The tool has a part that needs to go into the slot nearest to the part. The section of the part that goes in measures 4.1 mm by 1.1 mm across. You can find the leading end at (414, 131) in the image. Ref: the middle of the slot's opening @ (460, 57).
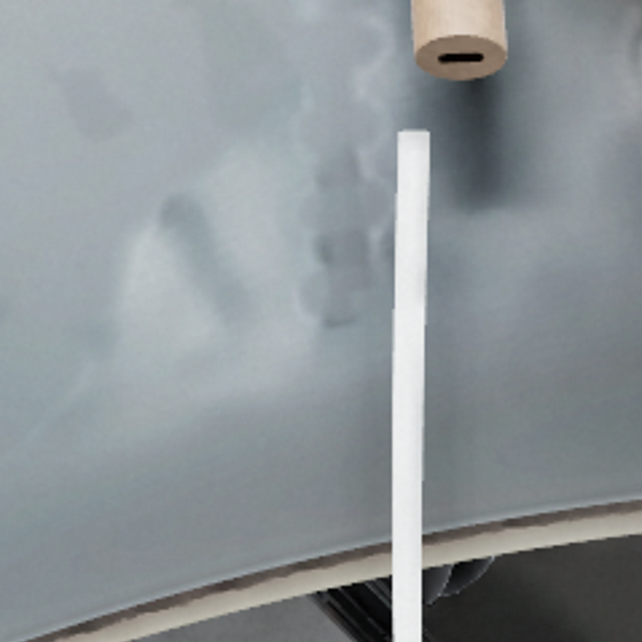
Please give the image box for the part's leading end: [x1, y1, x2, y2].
[398, 130, 430, 133]
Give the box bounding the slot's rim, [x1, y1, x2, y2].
[438, 52, 484, 63]
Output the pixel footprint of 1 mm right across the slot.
9.1
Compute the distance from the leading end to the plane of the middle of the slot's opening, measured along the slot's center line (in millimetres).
8.4 mm
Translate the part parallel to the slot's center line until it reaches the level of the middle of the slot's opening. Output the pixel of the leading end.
(411, 78)
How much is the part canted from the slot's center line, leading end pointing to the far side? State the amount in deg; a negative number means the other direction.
-16
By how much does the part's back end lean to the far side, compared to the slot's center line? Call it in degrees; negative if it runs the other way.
16
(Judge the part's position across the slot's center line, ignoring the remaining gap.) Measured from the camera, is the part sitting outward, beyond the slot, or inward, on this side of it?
Outward
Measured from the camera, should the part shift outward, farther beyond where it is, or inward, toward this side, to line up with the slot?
Inward
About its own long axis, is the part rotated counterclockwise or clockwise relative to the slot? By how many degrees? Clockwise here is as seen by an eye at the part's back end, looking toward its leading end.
Unclear from this view: probably between 17 degrees clockwise and 17 degrees counterclockwise. I'd look again from closer, or from another side.
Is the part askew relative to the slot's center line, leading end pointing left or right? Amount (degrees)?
right, 2 degrees
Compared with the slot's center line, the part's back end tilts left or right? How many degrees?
left, 2 degrees
